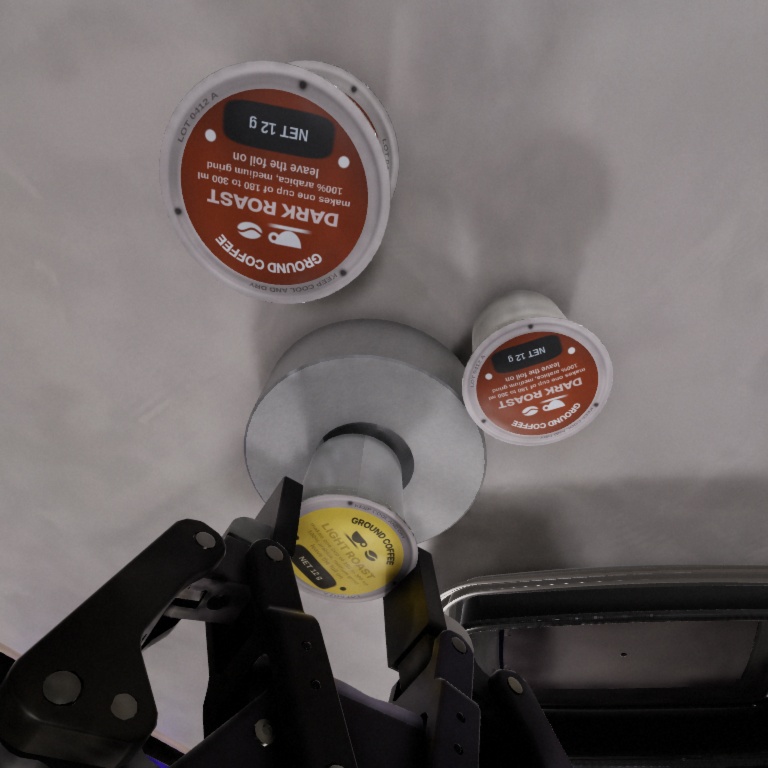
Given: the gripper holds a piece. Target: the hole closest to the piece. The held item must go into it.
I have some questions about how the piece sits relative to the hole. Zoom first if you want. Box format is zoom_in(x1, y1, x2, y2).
zoom_in(220, 390, 430, 600)
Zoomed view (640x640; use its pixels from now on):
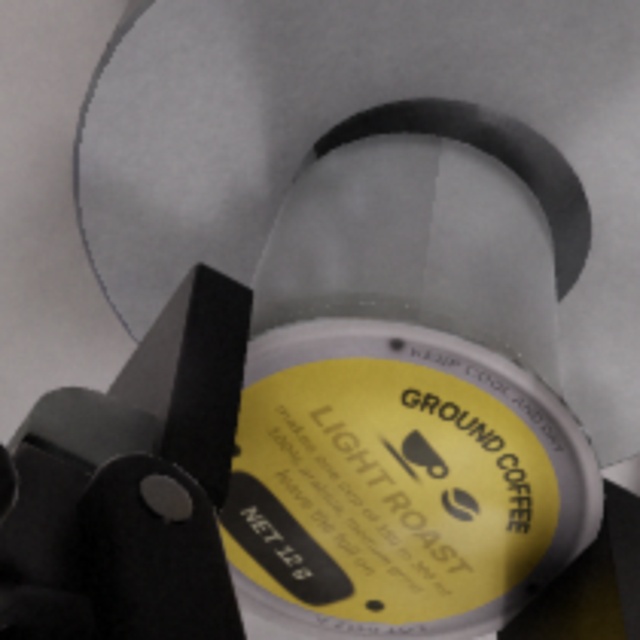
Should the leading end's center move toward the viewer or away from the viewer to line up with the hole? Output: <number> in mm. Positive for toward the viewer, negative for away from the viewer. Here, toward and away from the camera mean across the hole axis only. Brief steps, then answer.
Leading end at (414, 243), hole at (438, 226)
Gap along the axis ≈ 0.6 mm
Pushed straight in, it lands at (415, 240)
Its miss has a component of 17.8 px away from the viewer
Scale that way ≈ 5.93 px/mm
Offset = 17.8 / 5.93 = 3.0 mm
Answer: 3.0
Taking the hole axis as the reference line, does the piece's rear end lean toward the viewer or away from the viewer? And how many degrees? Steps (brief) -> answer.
If it were straight, the piece would be seen about 39° from end-on
It's seen about 39° from end-on
Its rear end leans 39 - 39 = 0°
Answer: 0°
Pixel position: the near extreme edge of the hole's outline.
(459, 100)
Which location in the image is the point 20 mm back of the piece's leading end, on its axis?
(398, 345)
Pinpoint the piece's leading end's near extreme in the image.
(432, 130)
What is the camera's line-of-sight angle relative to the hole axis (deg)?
38°
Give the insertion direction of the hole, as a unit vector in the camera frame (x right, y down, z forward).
[0.06, -0.49, 0.87]
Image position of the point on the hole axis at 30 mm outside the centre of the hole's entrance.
(415, 383)
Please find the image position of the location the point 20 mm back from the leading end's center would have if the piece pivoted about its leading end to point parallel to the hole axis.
(397, 344)
